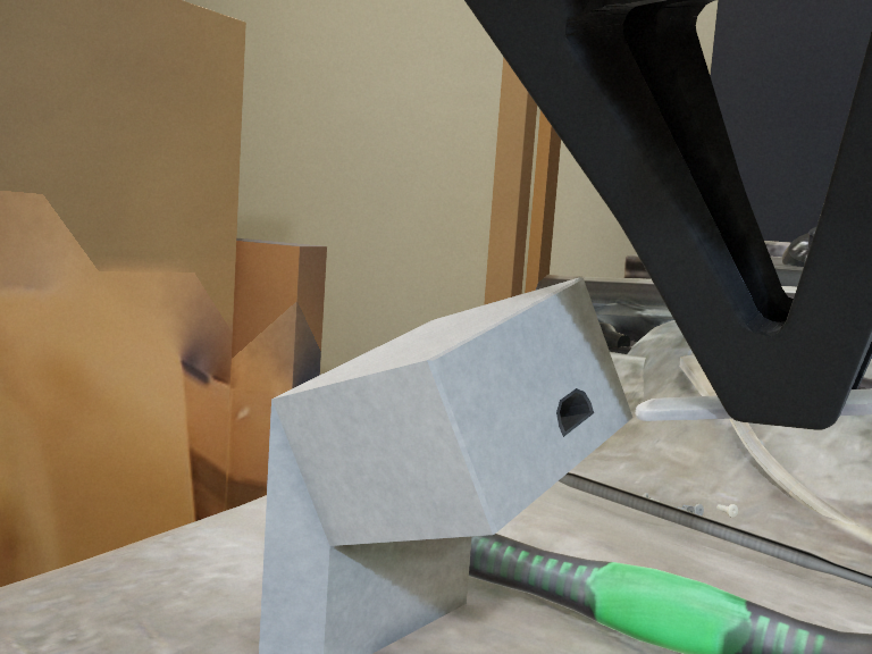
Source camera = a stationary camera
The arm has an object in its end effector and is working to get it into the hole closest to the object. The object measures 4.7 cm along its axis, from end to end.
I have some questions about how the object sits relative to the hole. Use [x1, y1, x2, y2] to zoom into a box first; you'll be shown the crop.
[510, 310, 740, 540]
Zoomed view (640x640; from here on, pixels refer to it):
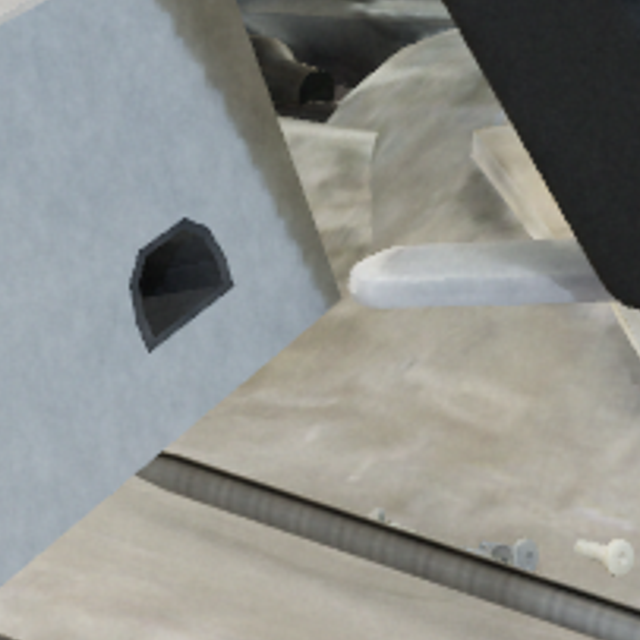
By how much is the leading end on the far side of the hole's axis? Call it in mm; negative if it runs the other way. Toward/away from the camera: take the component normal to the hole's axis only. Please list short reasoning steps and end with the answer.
Leading end at (351, 273), hole at (177, 276)
Gap along the axis ≈ 10.6 mm
Pushed straight in, it lands at (202, 298)
Its miss has a component of 20.2 px to the far side
Scale that way ≈ 9.41 px/mm
Offset = 20.2 / 9.41 = 2.1 mm
Final answer: 2.1
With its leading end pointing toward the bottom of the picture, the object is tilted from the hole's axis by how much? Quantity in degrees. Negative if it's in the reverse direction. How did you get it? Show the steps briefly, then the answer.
Leading end at (351, 273)
10 mm back along its center line: (514, 267)
If it were straight, that would be at (507, 247)
The difference has a component of 20.7 px toward the bottom of the picture
At about 18.16 px/mm, that's 20.7 / 18.16 = 1.1 mm
Its back end leans asin(1.1 / 10) = 6° that way, so its leading end points toward the top of the picture
Final answer: -6
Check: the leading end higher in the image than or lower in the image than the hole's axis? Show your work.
Leading end at (351, 273), hole at (177, 276)
Gap along the axis ≈ 10.6 mm
Pushed straight in, it lands at (202, 298)
Its miss has a component of 25.8 px toward the bottom of the picture
Scale that way ≈ 16.63 px/mm
Offset = 25.8 / 16.63 = 1.6 mm
Final answer: lower
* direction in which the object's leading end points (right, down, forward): [-0.76, 0.09, 0.64]
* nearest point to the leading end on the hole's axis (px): (327, 250)
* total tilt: 7°
